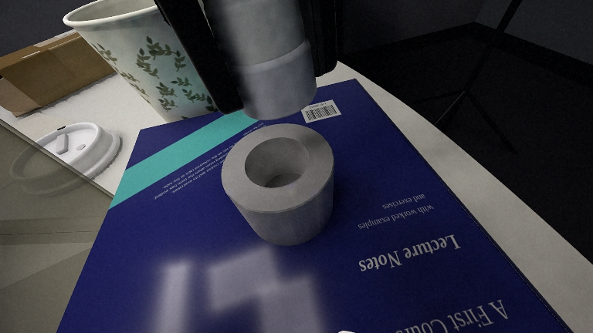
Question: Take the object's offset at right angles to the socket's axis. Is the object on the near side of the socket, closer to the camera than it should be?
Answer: No
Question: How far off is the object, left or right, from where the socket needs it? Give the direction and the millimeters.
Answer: 6.3 mm right
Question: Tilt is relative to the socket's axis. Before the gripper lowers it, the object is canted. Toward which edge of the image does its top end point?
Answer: Left
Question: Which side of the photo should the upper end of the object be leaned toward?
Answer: The right.
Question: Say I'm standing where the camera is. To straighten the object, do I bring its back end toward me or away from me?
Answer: Toward
